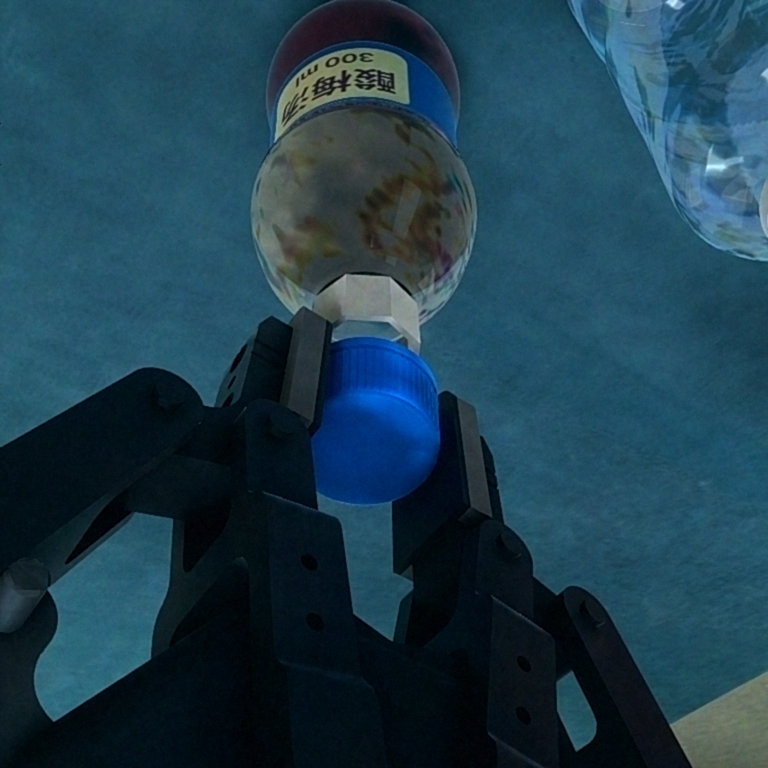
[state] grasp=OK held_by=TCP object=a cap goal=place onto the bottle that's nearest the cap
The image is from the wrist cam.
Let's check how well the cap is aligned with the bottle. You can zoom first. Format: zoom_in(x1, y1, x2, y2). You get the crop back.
zoom_in(250, 240, 500, 490)
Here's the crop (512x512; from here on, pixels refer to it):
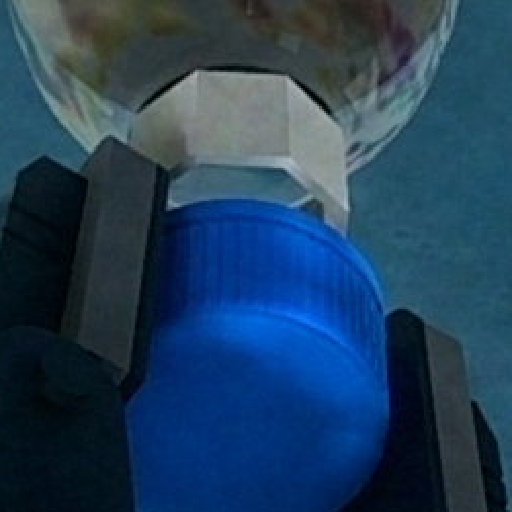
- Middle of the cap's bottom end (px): (234, 322)
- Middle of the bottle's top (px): (234, 242)
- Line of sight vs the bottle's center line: 40°
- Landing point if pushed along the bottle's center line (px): (234, 253)
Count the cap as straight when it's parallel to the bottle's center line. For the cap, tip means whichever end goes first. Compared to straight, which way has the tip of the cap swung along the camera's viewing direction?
Away from the camera
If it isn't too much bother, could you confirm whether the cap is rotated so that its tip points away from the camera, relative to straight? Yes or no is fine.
Yes
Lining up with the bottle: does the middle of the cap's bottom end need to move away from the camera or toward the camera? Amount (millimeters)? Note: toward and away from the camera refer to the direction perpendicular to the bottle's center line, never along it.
2 mm toward
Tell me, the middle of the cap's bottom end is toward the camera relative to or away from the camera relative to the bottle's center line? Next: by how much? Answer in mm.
2 mm away
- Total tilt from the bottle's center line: 7°
